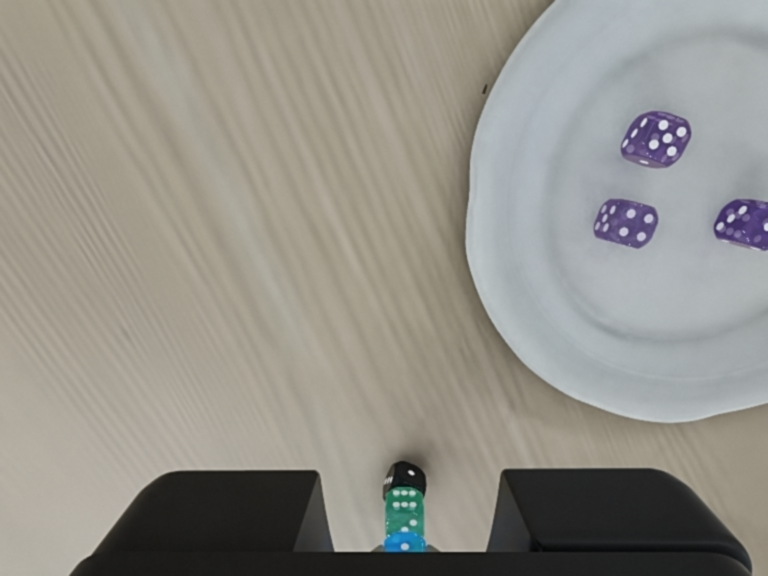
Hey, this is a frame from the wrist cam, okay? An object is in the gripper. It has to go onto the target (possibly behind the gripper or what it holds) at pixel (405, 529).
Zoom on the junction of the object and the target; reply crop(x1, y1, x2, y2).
crop(350, 476, 450, 576)
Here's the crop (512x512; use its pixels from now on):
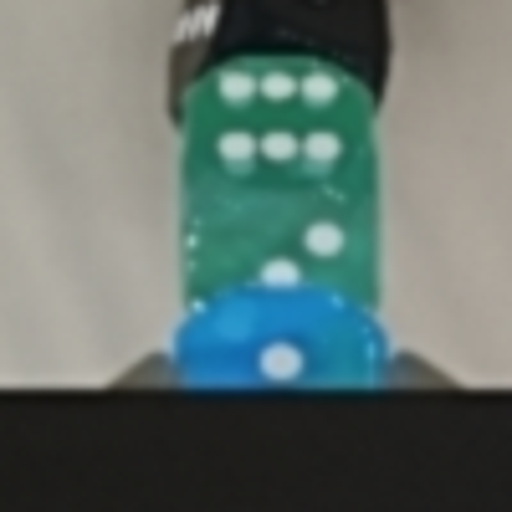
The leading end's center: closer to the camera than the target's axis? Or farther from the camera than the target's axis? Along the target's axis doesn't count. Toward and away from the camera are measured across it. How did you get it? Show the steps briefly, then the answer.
Leading end at (280,362), target at (281,275)
Gap along the axis ≈ 5.4 mm
Pushed straight on, it lands at (278,297)
Its miss has a component of 21.4 px farther from the camera
Scale that way ≈ 12.17 px/mm
Offset = 21.4 / 12.17 = 1.8 mm
Final answer: Farther
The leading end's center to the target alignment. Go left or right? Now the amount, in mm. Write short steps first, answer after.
Leading end at (280,362), target at (281,275)
Gap along the axis ≈ 5.4 mm
Pushed straight on, it lands at (278,297)
Its miss has a component of 3.9 px left
Scale that way ≈ 14.49 px/mm
Offset = 3.9 / 14.49 = 0.3 mm
Final answer: Right, 0.3 mm
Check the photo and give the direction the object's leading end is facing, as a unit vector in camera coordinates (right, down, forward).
[0.03, -0.22, 0.97]
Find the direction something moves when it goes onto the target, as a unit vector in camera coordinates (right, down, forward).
[0.03, -0.23, 0.97]
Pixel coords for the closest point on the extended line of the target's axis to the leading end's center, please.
(283,340)
